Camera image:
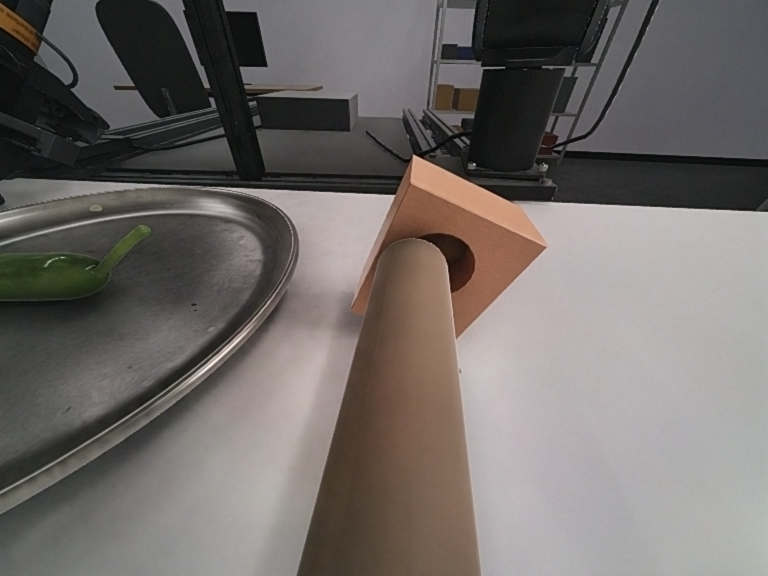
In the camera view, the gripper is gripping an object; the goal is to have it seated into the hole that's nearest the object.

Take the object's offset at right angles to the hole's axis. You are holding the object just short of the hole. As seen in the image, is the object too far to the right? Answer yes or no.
No

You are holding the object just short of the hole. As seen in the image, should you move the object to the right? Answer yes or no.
Yes

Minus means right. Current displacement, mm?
8.6 mm

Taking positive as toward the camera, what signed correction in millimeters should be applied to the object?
-1.4 mm

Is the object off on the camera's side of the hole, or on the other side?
the camera's side

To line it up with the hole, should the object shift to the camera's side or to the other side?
the other side
